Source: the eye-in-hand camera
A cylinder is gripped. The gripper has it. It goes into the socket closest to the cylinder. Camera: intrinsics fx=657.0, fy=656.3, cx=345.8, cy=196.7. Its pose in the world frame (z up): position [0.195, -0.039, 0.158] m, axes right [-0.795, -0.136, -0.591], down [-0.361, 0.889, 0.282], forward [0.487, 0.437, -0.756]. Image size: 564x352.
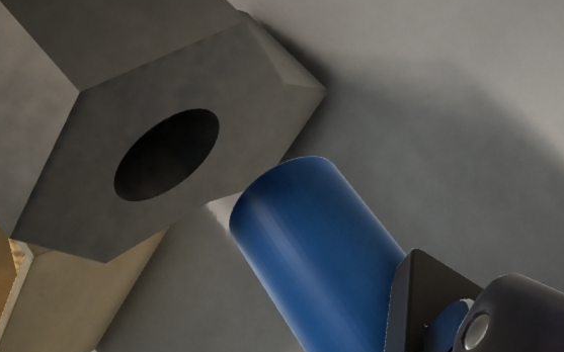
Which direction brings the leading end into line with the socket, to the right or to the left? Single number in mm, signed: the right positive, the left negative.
-12.9

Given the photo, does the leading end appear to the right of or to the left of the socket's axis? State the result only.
right

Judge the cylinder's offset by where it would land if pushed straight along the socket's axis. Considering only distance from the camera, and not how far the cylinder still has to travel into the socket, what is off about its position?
It is too close to the camera

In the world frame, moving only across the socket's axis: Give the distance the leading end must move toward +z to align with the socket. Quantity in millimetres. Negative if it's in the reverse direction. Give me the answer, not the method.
+6.9

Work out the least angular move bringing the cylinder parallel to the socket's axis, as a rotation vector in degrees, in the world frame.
[-5, -12, -4]

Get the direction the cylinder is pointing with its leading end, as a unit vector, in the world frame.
[0.91, -0.33, -0.24]

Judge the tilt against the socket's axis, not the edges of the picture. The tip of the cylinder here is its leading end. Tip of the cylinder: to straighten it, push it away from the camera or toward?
Toward

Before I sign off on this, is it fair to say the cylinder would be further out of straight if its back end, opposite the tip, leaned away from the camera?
No

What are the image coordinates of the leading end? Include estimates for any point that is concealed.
(282, 200)

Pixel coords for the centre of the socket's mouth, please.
(169, 156)

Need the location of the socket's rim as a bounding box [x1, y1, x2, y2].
[114, 108, 219, 201]

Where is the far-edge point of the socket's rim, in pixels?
(189, 175)

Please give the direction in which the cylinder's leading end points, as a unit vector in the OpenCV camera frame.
[-0.54, -0.69, 0.48]

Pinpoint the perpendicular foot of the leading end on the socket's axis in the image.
(244, 240)

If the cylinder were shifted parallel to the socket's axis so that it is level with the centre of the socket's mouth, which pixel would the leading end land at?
(204, 117)
